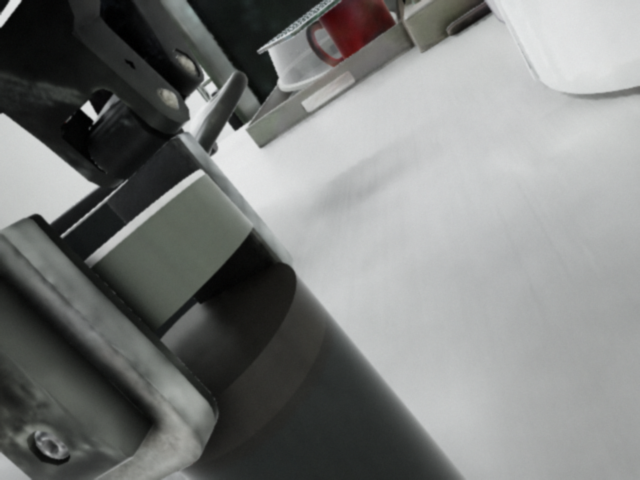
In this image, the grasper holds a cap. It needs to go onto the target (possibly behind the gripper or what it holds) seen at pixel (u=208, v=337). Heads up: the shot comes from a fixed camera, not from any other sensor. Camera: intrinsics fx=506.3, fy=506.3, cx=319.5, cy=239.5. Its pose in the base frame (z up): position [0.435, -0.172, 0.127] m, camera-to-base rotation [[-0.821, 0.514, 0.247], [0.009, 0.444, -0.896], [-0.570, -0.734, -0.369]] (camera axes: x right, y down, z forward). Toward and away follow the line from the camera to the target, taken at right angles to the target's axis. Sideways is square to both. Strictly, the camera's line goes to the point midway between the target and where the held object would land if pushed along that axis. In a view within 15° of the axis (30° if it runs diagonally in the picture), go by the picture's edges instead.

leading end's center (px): (166, 301)
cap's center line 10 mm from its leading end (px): (124, 260)
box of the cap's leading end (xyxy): [71, 224, 253, 394]
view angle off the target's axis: 68°
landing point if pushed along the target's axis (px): (207, 343)

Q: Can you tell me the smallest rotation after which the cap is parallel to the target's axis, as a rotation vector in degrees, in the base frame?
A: [-9, -6, 0]

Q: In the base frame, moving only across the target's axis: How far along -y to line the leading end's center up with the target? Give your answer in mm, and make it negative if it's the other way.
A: +1.7

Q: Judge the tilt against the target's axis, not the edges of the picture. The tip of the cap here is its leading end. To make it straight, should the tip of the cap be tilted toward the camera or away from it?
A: The tip should be tilted 10° away from the camera.

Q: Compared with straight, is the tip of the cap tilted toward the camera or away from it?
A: The tip is tilted 10° toward the camera.

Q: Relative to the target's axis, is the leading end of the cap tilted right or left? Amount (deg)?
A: 0°

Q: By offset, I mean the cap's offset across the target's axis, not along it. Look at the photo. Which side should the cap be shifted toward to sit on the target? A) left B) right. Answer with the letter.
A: B

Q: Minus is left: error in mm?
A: -0.8 mm

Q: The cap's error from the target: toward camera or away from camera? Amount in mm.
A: Toward camera, 1.5 mm.

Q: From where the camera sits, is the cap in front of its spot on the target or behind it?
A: in front
